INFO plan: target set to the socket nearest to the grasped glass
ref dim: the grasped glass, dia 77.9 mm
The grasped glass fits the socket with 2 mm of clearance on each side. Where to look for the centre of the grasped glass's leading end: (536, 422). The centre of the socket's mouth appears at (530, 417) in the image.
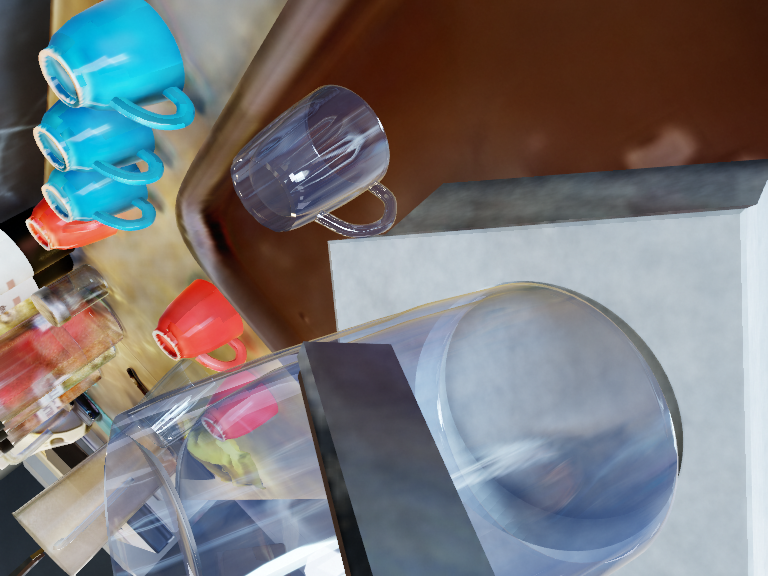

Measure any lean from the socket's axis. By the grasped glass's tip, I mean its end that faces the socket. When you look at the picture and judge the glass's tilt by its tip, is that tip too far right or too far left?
The tip is too far right.
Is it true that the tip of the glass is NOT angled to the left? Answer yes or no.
yes
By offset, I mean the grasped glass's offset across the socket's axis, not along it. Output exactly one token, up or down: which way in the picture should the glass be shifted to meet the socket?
down
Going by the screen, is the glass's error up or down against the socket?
The error is up on the screen.
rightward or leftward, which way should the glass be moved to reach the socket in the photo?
leftward
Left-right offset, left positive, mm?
-6.1 mm
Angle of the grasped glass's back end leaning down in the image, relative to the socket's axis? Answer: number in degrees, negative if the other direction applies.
0
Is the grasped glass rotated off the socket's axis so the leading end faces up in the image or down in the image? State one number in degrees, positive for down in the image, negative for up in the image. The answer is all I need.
0
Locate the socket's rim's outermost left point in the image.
(415, 388)
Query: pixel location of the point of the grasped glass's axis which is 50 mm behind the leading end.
(398, 479)
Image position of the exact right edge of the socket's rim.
(682, 455)
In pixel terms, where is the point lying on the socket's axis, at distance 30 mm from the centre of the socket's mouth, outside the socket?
(484, 454)
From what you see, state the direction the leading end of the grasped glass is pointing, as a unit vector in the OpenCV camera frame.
[0.78, -0.11, 0.62]
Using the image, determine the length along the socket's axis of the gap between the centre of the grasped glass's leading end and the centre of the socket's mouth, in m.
0.0111 m
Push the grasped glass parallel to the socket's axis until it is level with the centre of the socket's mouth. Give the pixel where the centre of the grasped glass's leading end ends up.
(550, 409)
